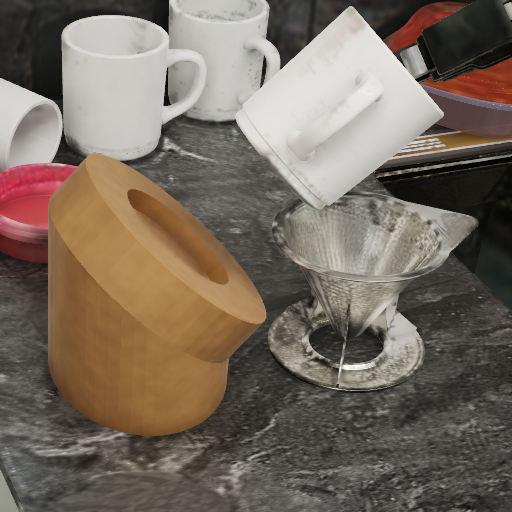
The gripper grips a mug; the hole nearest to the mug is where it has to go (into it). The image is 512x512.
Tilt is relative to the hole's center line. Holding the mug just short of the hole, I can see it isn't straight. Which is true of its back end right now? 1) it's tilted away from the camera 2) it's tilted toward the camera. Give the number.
1
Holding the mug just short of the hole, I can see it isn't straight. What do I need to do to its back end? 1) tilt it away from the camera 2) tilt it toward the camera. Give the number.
2
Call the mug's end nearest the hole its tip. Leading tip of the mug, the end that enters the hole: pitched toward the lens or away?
Toward the lens
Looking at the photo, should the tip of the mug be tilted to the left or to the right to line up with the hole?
To the right.
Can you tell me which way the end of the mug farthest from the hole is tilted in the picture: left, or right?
Right
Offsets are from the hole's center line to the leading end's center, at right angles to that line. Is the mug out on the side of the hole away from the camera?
No
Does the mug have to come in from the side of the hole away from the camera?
No
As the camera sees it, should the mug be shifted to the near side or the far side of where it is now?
the far side
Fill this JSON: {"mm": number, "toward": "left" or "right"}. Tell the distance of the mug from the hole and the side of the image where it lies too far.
{"mm": 12, "toward": "right"}
